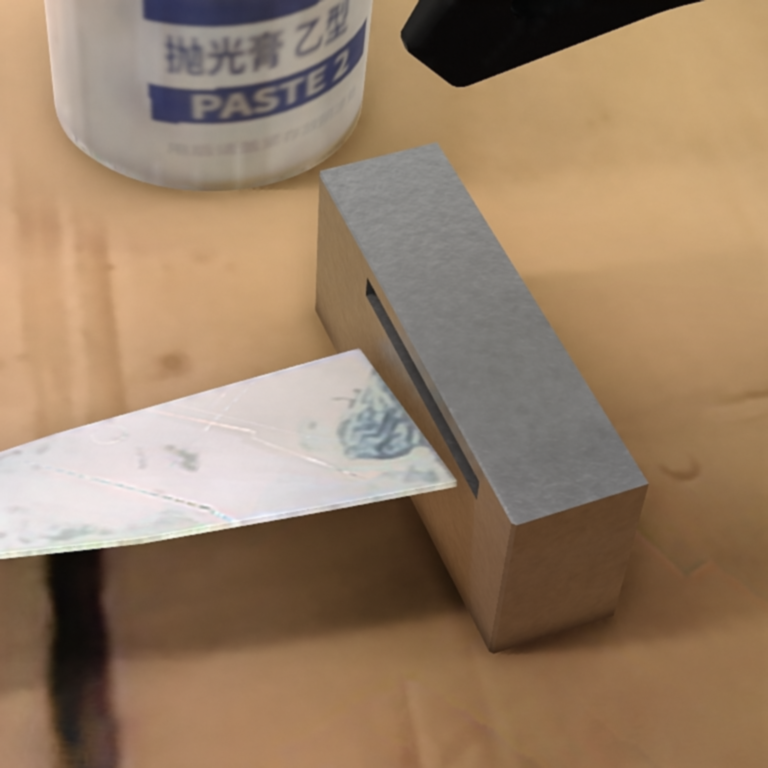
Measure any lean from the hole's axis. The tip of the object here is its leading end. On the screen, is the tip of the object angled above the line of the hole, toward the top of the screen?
No
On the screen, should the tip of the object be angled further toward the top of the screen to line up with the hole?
Yes
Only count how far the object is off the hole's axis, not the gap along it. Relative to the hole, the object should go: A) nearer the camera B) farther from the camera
A
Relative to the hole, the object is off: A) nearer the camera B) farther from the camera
B
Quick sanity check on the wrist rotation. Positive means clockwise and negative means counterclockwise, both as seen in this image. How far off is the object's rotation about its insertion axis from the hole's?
-17.1°
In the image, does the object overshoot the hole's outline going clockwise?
No.
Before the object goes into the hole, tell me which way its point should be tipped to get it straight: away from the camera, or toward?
Toward
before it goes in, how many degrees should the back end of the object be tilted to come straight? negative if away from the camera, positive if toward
-1.9°
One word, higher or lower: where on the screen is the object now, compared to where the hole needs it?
lower
